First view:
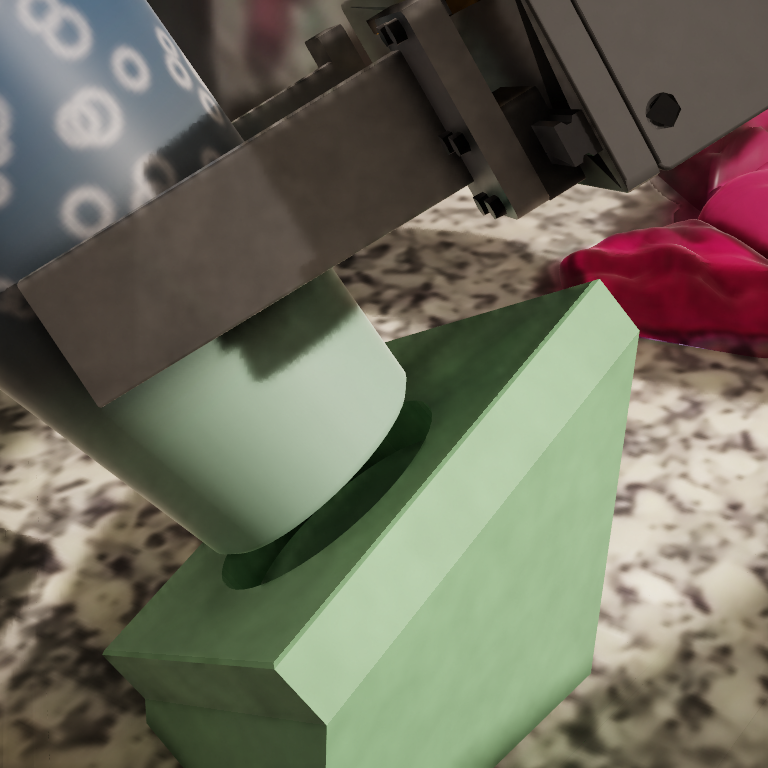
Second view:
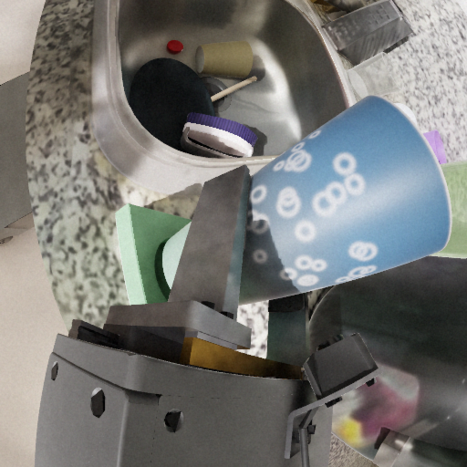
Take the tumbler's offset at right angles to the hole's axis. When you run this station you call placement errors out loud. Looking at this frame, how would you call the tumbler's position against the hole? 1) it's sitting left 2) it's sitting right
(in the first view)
2
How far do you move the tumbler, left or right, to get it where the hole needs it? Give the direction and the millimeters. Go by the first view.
2.0 mm left
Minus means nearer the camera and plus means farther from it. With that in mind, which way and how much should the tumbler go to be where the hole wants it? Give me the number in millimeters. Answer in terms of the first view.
+2.8 mm
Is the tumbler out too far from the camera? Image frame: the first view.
No
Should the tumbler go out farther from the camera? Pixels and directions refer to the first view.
Yes
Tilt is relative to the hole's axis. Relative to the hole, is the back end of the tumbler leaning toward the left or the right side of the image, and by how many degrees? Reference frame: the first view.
Toward the left side, 3 degrees
